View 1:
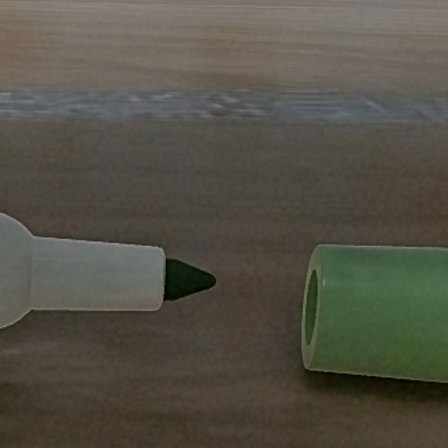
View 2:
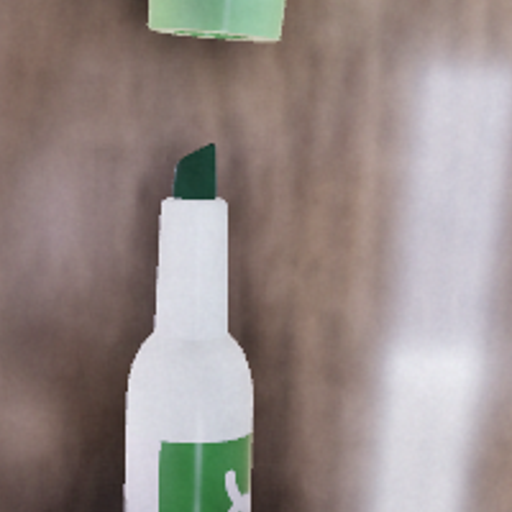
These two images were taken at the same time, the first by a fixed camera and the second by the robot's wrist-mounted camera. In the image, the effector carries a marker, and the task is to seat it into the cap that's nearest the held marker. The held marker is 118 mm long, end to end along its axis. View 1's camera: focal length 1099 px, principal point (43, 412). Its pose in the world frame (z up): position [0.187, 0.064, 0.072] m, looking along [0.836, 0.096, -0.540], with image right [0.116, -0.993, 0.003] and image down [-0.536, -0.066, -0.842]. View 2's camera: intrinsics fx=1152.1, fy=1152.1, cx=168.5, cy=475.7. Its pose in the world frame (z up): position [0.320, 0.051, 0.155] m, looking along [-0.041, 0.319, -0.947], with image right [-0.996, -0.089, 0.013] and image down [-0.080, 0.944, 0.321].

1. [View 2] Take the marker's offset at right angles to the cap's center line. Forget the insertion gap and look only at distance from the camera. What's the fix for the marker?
Move it away from the camera.

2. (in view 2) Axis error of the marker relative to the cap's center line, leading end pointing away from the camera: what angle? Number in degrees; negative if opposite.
0.9

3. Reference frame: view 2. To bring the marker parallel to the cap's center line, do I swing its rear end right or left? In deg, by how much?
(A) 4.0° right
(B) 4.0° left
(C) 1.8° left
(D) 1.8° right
B
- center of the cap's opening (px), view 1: (311, 307)
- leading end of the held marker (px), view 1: (215, 281)
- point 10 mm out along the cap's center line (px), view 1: (231, 302)
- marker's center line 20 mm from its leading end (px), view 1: (56, 274)
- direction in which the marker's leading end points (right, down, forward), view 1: [1.00, 0.05, -0.02]
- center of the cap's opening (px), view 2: (213, 35)
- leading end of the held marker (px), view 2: (202, 142)
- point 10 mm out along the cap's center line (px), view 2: (205, 123)
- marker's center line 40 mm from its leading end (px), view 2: (194, 463)
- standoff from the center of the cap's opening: 12 mm
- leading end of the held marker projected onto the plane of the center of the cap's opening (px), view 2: (212, 33)
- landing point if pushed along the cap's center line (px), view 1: (314, 287)
